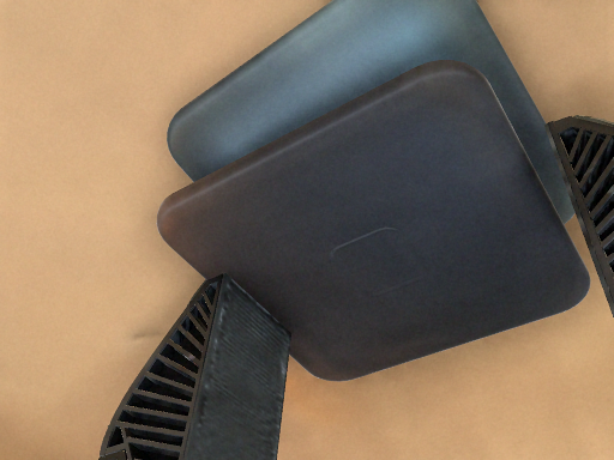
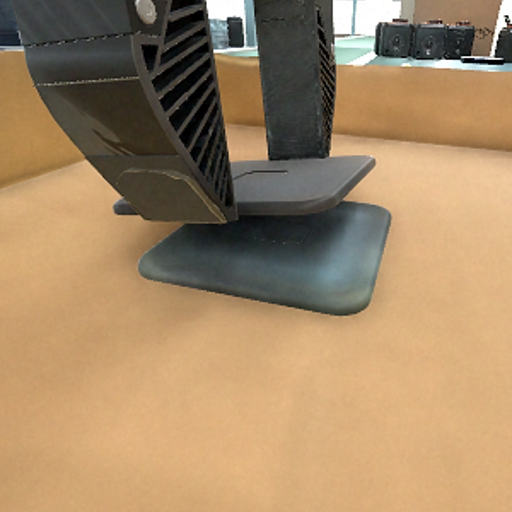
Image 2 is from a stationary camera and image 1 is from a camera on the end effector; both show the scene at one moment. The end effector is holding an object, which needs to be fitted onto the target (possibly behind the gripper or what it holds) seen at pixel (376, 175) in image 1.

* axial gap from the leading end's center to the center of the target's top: 14.3 mm
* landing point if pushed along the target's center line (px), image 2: x=262, y=219
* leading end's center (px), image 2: x=261, y=184
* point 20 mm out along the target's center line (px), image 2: x=280, y=178

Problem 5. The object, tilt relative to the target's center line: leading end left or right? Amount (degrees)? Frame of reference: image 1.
right, 0.7°

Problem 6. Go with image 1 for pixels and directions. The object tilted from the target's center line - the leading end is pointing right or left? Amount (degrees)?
right, 0.7°

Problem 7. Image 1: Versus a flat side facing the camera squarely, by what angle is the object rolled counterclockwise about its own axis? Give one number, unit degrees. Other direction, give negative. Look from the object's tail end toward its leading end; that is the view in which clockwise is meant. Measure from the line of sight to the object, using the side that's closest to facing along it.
26.9

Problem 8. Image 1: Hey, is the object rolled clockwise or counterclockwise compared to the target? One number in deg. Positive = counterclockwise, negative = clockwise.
-3.2
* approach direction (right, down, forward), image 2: [-0.04, 0.89, 0.46]
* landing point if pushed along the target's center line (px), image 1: x=376, y=219
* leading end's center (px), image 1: x=378, y=253

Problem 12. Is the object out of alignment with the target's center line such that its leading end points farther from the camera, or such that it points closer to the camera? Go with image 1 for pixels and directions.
closer

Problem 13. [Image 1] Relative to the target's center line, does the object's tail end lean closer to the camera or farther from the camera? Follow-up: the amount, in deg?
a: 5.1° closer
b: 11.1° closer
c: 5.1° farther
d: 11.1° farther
d
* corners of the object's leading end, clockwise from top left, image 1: x=139, y=210, x=467, y=40, x=599, y=292, x=325, y=381
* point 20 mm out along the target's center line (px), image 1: x=379, y=221

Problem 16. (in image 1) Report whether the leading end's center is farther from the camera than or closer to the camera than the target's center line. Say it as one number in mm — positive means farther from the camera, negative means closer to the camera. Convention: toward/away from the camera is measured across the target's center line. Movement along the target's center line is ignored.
11.9
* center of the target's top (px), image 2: x=281, y=230

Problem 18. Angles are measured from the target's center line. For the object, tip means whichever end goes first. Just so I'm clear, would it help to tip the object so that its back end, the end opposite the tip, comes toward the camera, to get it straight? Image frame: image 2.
Yes
